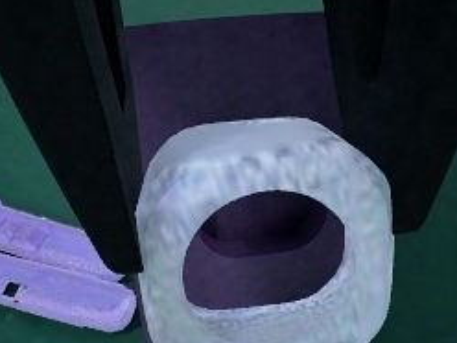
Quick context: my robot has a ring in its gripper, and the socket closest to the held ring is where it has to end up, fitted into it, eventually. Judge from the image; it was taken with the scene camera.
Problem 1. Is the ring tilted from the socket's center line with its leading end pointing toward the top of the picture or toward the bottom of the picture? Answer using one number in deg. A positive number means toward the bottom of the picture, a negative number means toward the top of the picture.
-0.7
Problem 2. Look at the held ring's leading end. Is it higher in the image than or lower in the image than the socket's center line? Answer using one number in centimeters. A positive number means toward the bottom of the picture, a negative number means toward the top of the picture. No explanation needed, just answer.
-0.8
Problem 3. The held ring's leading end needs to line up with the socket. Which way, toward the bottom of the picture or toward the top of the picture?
down
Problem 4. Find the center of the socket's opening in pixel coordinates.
[261, 191]
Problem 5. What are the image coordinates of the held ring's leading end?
[252, 223]
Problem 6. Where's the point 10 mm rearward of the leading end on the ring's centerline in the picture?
[264, 256]
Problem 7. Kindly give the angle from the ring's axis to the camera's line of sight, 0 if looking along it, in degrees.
21.9
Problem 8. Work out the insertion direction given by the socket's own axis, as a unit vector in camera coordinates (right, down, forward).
[-0.13, -0.29, 0.95]
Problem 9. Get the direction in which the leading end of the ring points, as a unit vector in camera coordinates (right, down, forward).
[-0.06, -0.31, 0.95]
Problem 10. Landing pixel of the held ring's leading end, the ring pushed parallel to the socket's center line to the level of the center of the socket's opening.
[213, 153]
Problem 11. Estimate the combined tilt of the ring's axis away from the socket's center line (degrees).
3.7
